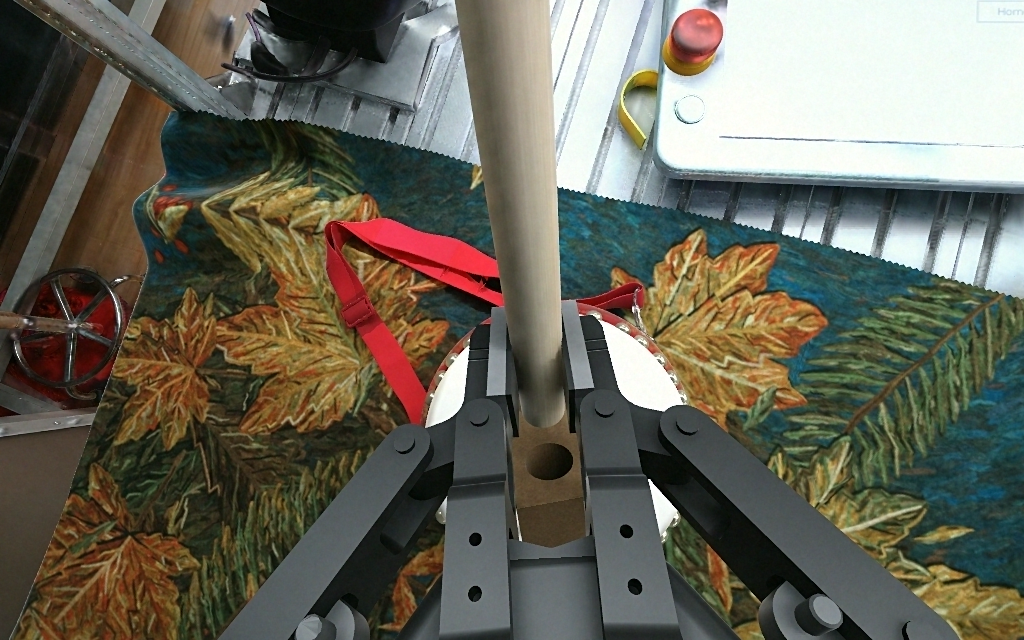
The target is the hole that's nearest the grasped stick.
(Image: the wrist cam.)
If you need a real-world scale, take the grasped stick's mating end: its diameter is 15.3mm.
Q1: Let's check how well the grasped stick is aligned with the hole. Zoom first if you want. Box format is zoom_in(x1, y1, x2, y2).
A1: zoom_in(390, 240, 710, 560)
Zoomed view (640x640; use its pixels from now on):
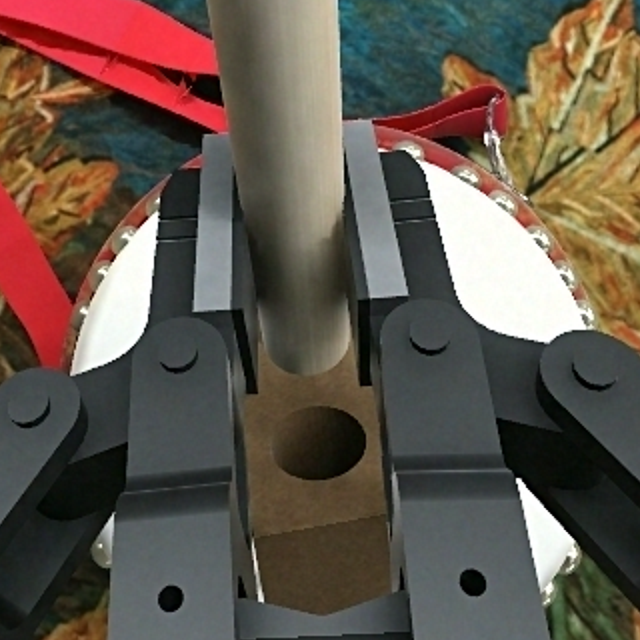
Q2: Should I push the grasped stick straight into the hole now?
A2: Not yet. Tilt the grasped stick's tail end 14° away from the viewer, pivoting on its leading end. Then push it straight in.
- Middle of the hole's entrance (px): (317, 441)
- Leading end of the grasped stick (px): (306, 343)
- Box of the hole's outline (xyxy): [269, 406, 366, 480]
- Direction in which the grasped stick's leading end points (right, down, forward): [0.11, 0.75, 0.65]
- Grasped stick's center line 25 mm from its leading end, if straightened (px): (292, 223)
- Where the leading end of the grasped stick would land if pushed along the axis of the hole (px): (318, 444)
